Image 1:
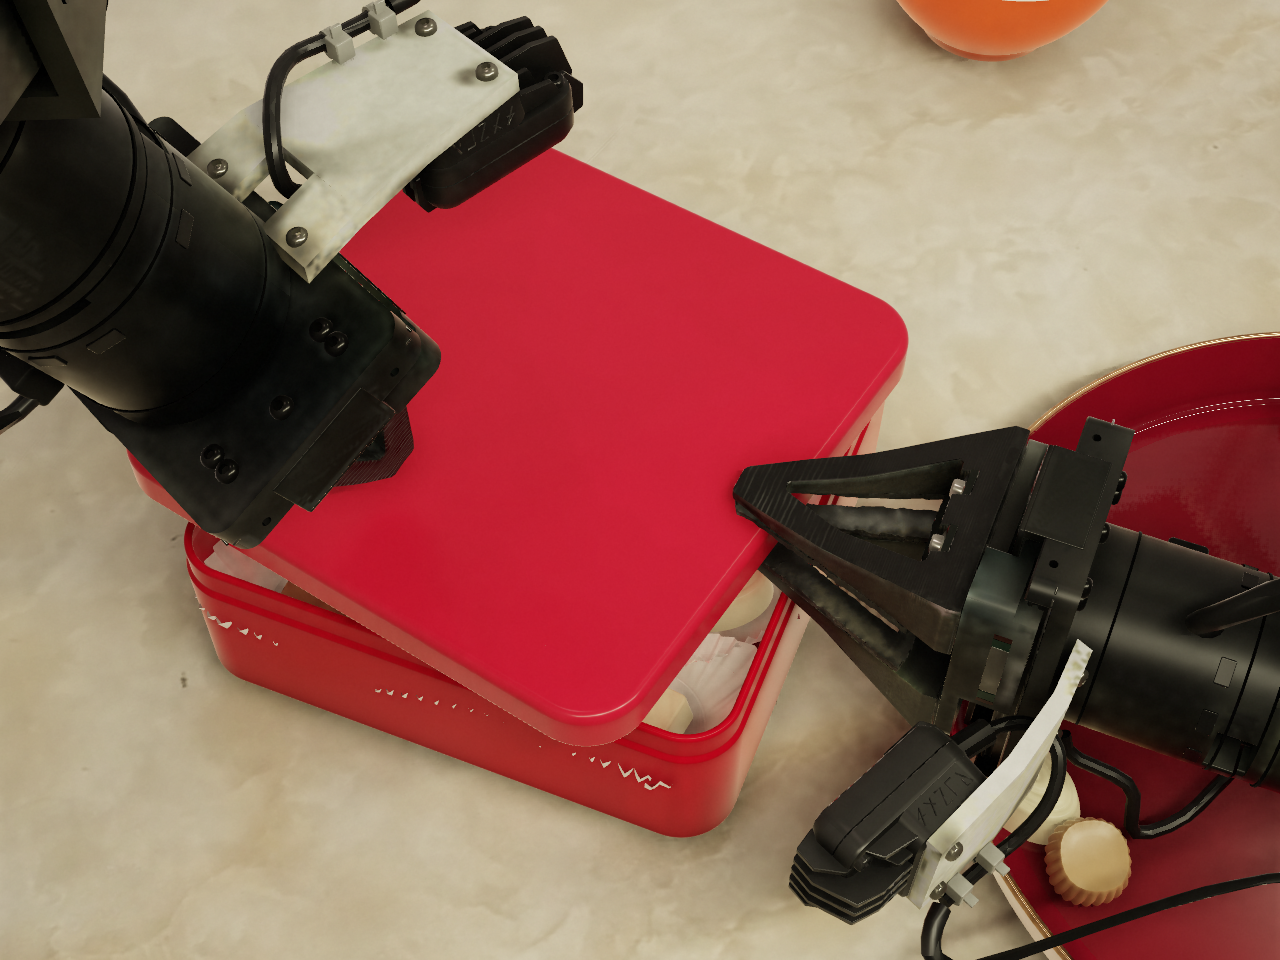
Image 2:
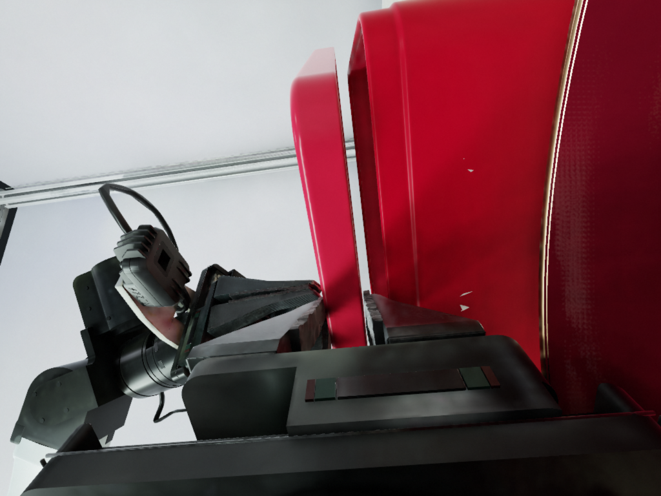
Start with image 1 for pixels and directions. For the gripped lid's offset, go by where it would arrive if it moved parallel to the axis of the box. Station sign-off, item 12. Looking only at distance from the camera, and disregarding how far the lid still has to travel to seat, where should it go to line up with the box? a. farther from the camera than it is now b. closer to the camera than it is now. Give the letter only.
b
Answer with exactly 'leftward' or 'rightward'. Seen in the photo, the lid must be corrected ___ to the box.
rightward
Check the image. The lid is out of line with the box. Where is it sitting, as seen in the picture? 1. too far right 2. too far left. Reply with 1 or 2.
2
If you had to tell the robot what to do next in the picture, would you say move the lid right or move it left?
I'd say move it right.
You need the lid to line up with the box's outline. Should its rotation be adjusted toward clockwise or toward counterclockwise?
It should be adjusted toward counterclockwise.
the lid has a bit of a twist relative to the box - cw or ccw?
cw
